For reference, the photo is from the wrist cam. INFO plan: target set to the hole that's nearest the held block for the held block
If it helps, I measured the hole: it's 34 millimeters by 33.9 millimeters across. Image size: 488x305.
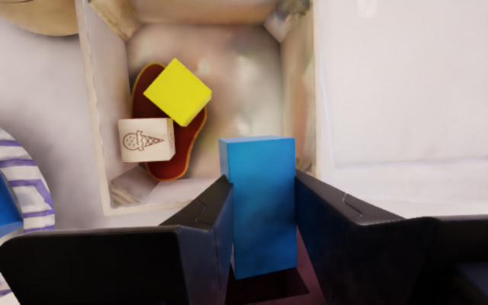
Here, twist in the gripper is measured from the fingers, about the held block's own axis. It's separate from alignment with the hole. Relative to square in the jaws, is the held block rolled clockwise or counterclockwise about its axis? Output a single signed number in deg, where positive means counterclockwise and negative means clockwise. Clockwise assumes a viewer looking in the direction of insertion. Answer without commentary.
12.5

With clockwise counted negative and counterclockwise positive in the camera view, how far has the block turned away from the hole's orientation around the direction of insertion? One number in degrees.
+6.6°

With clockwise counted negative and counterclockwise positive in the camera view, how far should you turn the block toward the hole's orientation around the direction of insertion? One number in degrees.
-6.6°
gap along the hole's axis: 0.6 mm
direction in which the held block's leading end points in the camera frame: [0.05, 0.99, 0.13]
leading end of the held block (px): (258, 254)
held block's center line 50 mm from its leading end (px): (253, 156)
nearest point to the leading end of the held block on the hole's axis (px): (258, 269)

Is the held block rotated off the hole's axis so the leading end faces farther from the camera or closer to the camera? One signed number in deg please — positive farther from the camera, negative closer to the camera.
0.5

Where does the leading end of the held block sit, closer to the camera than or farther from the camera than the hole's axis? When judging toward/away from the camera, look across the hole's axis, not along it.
farther

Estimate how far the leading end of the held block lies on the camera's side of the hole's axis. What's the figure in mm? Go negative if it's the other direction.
-11.4
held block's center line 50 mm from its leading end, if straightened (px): (252, 156)
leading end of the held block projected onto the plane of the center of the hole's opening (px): (258, 255)

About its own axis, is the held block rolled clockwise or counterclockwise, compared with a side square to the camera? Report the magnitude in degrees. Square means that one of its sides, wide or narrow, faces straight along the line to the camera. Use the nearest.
counterclockwise, 15.6 degrees
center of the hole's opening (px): (258, 271)
